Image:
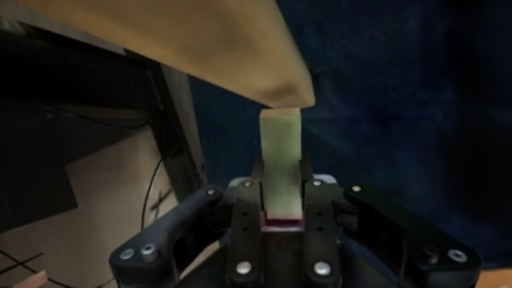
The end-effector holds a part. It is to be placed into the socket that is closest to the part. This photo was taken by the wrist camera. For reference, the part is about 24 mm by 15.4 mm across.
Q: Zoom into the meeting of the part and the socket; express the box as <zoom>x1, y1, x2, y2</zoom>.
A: <zoom>200, 100, 360, 260</zoom>
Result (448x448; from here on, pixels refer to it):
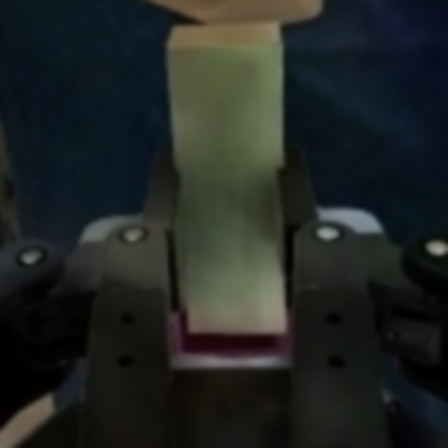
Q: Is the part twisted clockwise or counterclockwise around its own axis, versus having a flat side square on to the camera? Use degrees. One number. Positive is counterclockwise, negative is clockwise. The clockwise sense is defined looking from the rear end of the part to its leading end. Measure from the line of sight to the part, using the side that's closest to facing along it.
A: -3
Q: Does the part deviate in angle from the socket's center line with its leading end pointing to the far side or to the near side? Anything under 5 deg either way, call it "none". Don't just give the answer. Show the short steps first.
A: Leading end at [237, 314]
50 mm back along its center line: [229, 139]
If it were straight, that would be at [229, 140]
The difference has a component of 0.8 px to the far side
At about 1.92 px/mm, that's 0.8 / 1.92 = 0.4 mm
Its rear end leans asin(0.4 / 50) = 0° that way
Answer: none
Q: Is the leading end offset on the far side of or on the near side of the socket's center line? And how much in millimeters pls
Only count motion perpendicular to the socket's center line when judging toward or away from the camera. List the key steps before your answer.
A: Leading end at [237, 314], socket at [227, 329]
Gap along the axis ≈ 2.3 mm
Pushed straight in, it lands at [238, 321]
Its miss has a component of 7.0 px to the far side
Scale that way ≈ 2.57 px/mm
Offset = 7.0 / 2.57 = 2.7 mm
Answer: 2.7 mm to the far side
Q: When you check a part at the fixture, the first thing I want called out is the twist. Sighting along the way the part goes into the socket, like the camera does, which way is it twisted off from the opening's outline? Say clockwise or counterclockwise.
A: clockwise
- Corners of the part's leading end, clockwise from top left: [193, 295], [284, 296], [286, 335], [189, 334]
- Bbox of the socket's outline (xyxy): [179, 306, 280, 353]
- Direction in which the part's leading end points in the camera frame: [0.08, 0.91, 0.41]
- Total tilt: 0 deg
